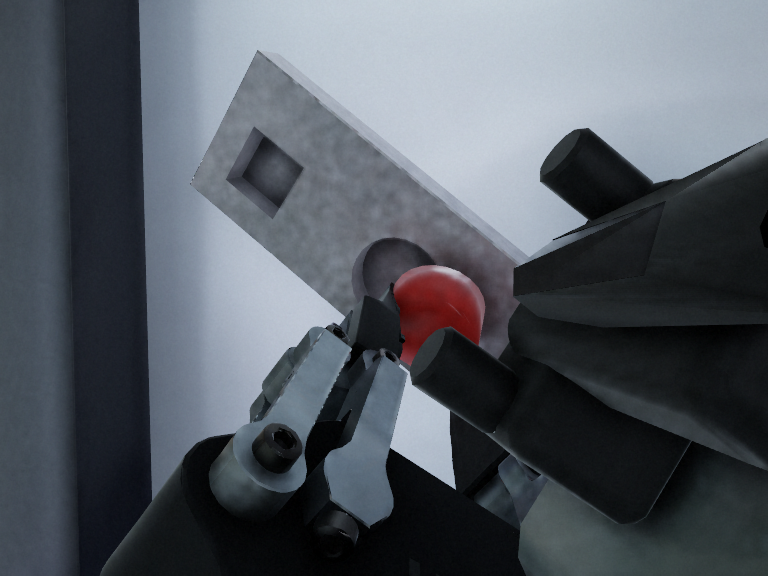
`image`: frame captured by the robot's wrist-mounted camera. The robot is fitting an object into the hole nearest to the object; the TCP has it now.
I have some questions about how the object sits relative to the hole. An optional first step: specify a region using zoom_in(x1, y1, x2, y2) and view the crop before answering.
zoom_in(320, 140, 610, 430)
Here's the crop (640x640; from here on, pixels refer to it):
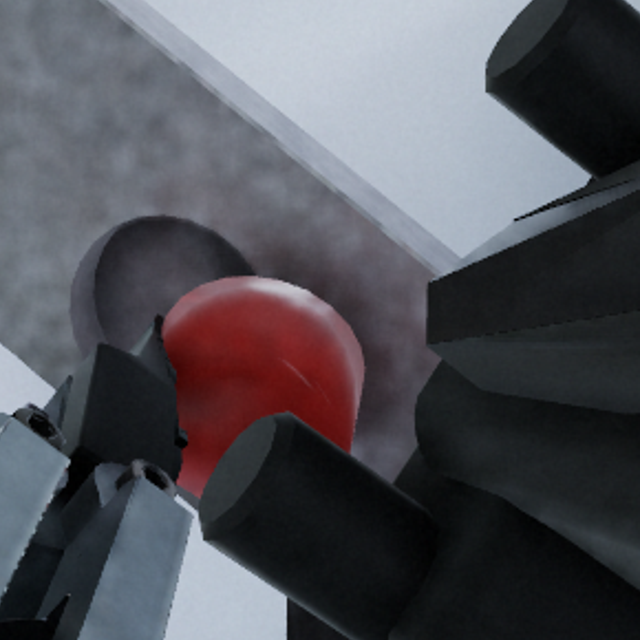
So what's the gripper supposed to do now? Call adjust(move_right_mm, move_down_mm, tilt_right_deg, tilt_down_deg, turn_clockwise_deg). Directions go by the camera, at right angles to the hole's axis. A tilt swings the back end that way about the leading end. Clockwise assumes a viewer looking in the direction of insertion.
adjust(-16.8, -3.2, -4, -20, 0)
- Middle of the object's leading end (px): (259, 361)
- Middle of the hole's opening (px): (166, 318)
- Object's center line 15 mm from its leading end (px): (240, 427)
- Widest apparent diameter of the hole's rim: 212 px
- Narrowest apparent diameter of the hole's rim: 190 px
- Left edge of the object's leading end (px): (159, 354)
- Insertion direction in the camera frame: [0.34, -0.28, 0.90]
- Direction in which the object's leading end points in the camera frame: [0.26, -0.60, 0.76]
